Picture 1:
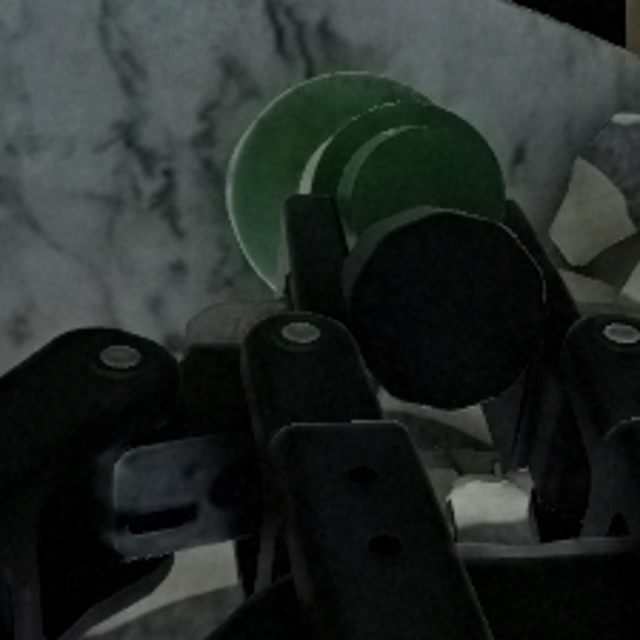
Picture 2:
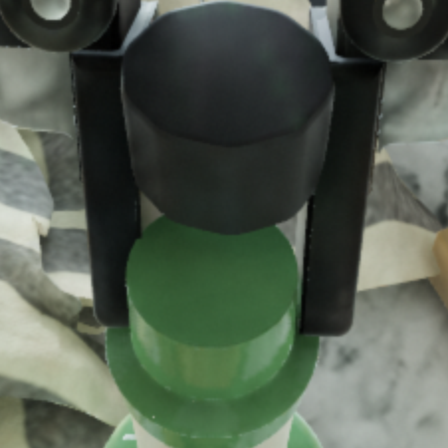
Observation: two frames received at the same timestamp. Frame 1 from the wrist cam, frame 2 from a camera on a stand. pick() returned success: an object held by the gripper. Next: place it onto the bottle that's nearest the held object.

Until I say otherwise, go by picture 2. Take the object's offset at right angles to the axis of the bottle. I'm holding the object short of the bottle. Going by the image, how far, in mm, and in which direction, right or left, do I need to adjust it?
2 mm, left

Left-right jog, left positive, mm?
2 mm

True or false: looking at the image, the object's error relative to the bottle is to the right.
True

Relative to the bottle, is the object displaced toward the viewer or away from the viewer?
Away from the viewer
